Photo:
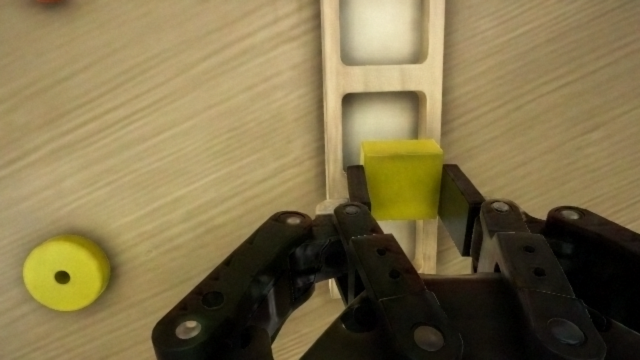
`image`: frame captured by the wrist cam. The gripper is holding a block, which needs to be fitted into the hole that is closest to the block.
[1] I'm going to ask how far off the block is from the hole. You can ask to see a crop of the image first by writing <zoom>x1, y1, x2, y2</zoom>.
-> <zoom>260, 30, 490, 260</zoom>
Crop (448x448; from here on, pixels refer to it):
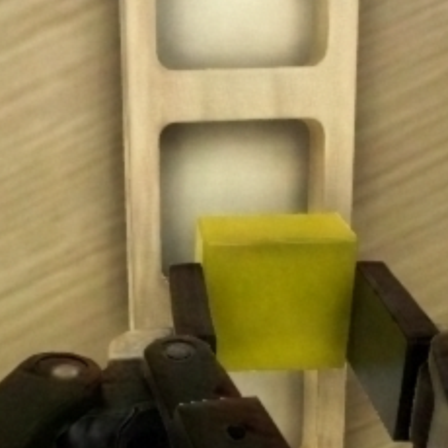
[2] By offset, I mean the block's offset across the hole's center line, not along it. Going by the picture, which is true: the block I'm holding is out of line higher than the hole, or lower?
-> lower
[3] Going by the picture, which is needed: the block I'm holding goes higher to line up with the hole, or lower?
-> higher
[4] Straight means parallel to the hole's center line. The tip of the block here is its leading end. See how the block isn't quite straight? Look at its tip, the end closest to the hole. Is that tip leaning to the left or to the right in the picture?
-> Right
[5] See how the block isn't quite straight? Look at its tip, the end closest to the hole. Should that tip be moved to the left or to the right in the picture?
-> Left
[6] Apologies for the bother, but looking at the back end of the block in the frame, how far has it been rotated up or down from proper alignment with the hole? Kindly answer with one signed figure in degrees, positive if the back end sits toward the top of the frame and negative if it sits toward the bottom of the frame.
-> -11°
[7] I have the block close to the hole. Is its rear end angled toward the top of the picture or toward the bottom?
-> Bottom
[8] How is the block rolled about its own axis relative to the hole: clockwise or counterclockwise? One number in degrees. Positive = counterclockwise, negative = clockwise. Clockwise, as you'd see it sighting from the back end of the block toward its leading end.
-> 0
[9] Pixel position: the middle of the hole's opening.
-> [242, 204]
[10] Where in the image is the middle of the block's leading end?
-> [263, 277]
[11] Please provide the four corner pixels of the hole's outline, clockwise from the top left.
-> [158, 122], [325, 117], [321, 281], [161, 288]
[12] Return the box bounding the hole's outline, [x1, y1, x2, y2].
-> [158, 117, 325, 288]
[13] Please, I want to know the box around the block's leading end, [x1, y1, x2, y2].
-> [193, 211, 339, 339]
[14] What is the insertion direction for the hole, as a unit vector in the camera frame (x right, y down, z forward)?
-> [-0.08, -0.22, 0.97]
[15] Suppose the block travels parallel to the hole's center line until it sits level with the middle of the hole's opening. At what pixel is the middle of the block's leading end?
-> [252, 268]
